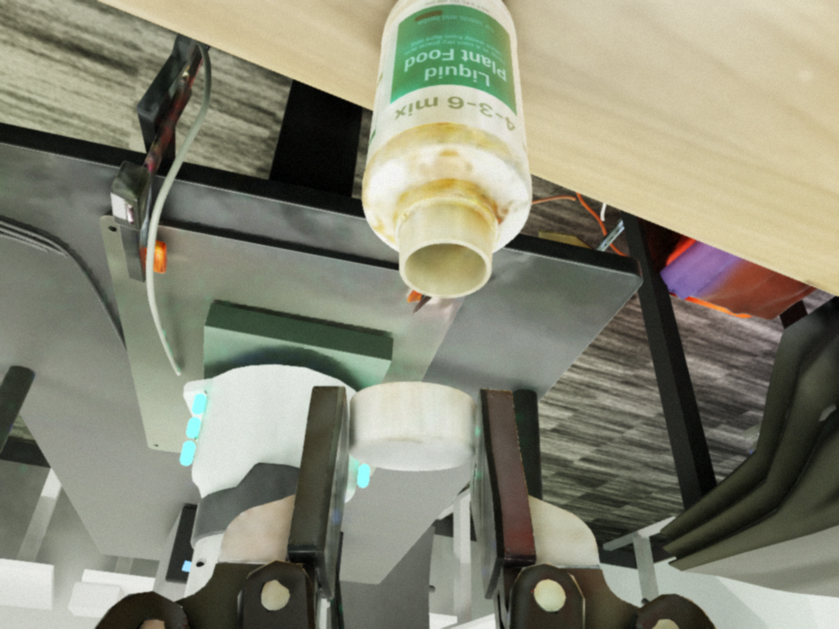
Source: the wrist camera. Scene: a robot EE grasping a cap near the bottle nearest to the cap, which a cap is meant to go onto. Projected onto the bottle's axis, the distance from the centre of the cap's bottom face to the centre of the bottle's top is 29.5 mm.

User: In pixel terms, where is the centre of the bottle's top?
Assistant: [445, 271]

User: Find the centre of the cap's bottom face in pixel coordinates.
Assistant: [412, 404]

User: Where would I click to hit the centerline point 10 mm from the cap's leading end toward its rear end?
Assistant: [411, 449]

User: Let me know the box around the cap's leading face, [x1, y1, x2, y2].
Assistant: [350, 380, 475, 424]

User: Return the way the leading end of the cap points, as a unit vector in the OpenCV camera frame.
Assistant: [0.02, -0.88, 0.47]

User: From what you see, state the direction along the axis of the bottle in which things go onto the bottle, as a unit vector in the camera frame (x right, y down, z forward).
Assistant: [0.03, -0.81, 0.58]

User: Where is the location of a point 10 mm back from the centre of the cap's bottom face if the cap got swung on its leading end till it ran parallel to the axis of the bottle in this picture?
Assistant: [411, 447]

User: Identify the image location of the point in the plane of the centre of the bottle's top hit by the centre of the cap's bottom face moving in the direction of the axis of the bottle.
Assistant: [417, 295]

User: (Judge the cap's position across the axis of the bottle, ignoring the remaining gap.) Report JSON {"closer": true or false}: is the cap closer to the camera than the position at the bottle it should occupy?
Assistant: {"closer": false}

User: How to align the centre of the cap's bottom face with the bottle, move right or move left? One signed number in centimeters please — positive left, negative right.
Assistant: -0.65

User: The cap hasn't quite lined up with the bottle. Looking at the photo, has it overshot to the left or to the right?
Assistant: It has overshot to the left.

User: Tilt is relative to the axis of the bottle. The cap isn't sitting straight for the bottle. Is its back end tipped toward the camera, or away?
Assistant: Away

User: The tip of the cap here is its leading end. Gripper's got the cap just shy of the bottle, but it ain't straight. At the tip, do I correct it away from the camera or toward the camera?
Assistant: Away
